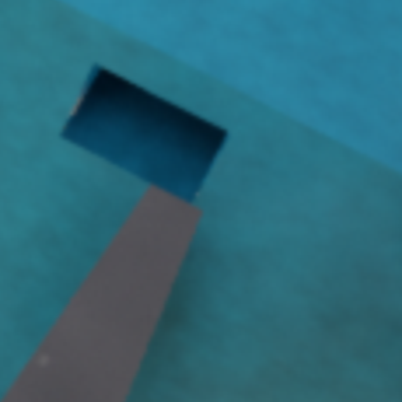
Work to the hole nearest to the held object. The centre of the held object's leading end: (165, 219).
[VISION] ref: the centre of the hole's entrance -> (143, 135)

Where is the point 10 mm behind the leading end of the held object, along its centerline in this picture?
(111, 319)
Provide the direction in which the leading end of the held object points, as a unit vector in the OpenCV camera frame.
[0.45, -0.71, 0.55]
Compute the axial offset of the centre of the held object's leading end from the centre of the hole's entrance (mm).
7
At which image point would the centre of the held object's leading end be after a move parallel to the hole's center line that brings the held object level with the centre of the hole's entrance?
(196, 159)
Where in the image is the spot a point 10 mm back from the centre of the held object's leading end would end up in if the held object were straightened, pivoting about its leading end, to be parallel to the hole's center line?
(117, 312)
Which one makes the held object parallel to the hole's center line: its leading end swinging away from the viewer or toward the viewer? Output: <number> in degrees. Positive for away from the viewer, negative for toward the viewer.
5
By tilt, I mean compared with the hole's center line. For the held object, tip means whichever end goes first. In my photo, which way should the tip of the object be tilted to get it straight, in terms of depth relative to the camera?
Away from the camera
